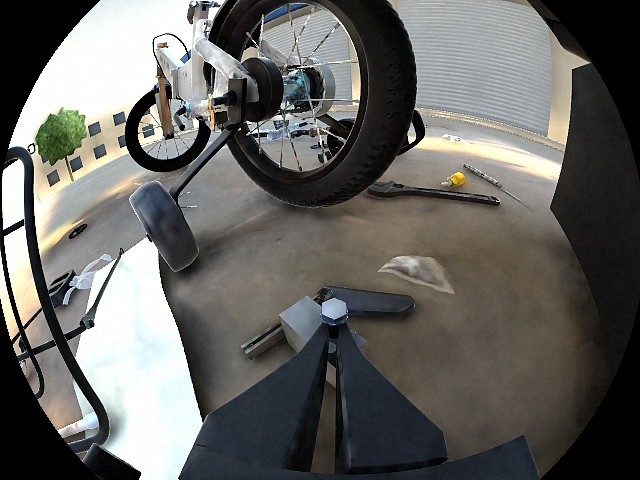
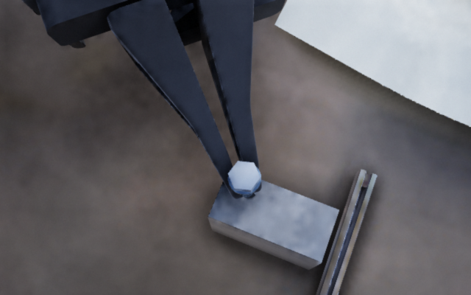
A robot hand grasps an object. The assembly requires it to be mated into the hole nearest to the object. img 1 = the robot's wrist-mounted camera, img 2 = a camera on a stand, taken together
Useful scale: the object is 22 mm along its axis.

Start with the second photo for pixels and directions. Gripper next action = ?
Tilt the object's top 3° right, pivoting on its bottom. Move the object 1 mm right and 2 mm up in the image. Then guide it straight in.
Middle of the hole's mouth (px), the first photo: [330, 347]
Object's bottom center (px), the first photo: [333, 334]
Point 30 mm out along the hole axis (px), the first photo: [327, 314]
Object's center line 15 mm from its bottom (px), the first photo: [333, 317]
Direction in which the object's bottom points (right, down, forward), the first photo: [0.03, 0.81, 0.59]
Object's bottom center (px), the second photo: [246, 190]
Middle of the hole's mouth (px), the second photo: [248, 190]
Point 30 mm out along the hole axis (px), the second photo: [250, 171]
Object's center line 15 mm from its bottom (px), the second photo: [244, 180]
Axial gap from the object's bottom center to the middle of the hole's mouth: 11 mm
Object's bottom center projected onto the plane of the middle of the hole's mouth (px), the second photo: [245, 196]
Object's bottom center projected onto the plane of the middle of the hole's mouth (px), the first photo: [334, 344]
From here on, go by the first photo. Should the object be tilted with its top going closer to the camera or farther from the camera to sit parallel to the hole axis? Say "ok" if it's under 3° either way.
ok
